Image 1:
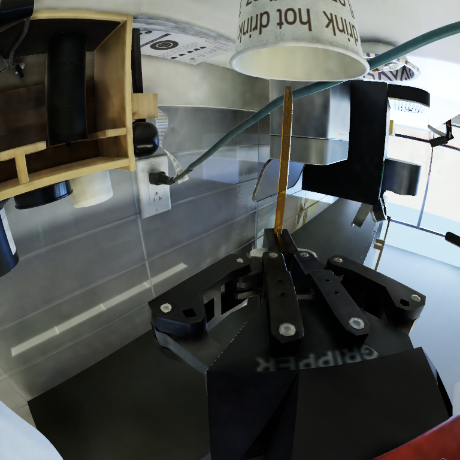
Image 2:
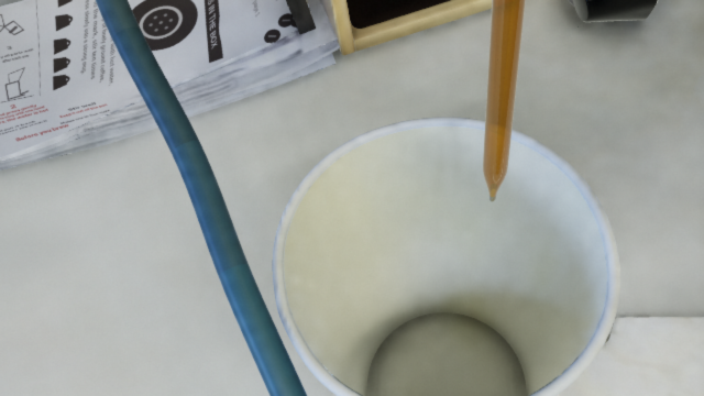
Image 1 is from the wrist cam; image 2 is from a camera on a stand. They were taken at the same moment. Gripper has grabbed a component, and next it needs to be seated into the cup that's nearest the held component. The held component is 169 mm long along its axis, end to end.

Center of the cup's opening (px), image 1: [299, 67]
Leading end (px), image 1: [288, 86]
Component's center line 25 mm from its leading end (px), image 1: [287, 126]
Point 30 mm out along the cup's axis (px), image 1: [299, 111]
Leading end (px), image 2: [492, 195]
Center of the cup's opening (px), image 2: [438, 250]
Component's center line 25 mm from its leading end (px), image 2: [498, 125]
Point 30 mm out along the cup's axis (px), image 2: [435, 183]
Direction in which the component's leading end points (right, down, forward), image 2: [0.12, 0.58, 0.81]
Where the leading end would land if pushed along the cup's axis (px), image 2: [490, 229]
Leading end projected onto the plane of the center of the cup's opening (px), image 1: [288, 61]
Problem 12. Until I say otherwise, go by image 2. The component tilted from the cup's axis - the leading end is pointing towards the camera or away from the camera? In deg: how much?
2° towards
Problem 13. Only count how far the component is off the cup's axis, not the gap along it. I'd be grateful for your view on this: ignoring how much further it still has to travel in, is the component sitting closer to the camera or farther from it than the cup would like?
farther
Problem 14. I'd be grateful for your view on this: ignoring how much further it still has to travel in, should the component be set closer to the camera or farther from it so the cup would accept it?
closer
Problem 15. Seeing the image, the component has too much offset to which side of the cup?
The right
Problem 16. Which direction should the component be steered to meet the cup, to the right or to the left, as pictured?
It should be steered to the left.
